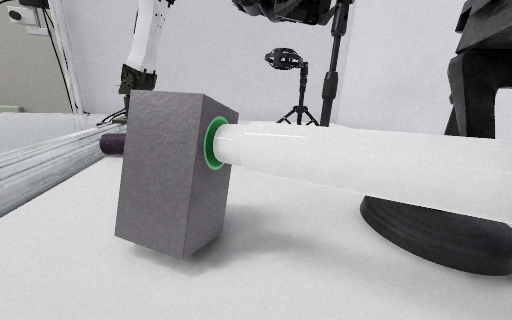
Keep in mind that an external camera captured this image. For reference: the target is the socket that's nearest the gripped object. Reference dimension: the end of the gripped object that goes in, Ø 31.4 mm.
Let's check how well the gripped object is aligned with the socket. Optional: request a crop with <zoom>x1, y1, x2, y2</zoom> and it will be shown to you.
<zoom>150, 40, 410, 300</zoom>
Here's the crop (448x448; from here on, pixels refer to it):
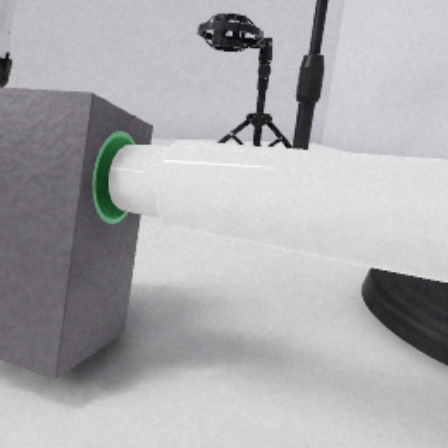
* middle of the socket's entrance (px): x=118, y=178
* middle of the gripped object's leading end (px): x=126, y=177
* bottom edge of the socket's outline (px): x=113, y=219
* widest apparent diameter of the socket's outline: 83 px
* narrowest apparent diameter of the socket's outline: 41 px
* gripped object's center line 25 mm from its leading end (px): x=186, y=185
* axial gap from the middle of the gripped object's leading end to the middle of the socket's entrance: 4.4 mm
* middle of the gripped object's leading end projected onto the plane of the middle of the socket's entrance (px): x=116, y=176
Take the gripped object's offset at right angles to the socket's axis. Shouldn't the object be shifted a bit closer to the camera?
No
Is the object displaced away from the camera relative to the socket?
No
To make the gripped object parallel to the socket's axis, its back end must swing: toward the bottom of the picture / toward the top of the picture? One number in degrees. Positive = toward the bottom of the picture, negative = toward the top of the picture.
0
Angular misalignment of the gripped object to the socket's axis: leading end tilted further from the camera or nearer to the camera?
further
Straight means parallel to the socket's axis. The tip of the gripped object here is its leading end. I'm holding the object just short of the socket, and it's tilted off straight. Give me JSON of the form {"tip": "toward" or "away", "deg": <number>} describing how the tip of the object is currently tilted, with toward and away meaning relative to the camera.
{"tip": "away", "deg": 3}
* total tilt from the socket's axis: 3°
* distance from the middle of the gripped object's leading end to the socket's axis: 2.6 mm
